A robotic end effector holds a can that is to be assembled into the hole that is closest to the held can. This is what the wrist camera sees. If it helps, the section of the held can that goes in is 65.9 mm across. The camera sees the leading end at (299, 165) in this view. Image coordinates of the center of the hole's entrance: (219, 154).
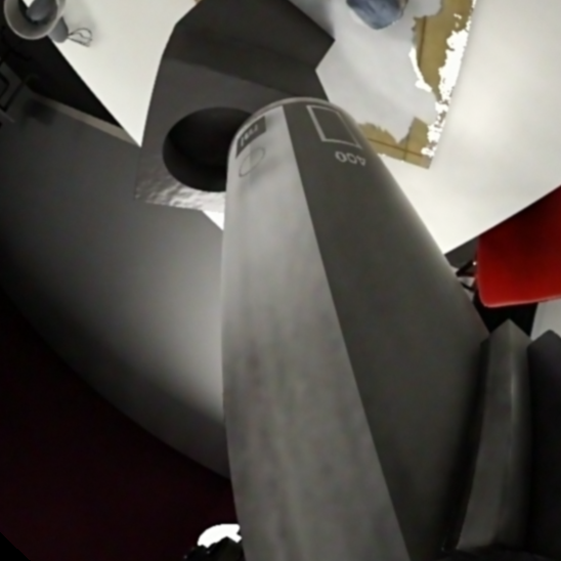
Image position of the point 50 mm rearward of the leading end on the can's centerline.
(319, 240)

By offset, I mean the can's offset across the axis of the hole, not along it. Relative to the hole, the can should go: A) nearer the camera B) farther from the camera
B

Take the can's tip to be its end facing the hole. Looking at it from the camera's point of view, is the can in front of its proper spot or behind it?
front

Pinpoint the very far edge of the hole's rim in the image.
(228, 191)

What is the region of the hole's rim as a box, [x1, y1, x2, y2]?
[162, 107, 275, 192]

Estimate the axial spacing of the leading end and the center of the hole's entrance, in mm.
36.3 mm

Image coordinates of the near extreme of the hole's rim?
(208, 107)

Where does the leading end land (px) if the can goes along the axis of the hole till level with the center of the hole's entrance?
(287, 118)

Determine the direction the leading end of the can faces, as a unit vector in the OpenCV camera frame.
[-0.21, -0.64, 0.74]

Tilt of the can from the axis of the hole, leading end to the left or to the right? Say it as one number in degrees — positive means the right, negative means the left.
+3

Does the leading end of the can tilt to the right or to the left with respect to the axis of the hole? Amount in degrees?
right, 3°

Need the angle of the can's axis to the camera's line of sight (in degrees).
31°

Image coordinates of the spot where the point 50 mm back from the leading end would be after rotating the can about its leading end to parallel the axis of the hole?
(324, 261)

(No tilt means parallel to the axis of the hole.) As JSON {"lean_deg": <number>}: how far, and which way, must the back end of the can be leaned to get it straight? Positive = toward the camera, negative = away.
{"lean_deg": -15}

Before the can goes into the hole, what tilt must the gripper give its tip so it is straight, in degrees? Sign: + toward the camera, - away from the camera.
+15°

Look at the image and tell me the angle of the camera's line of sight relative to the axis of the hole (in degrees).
43°
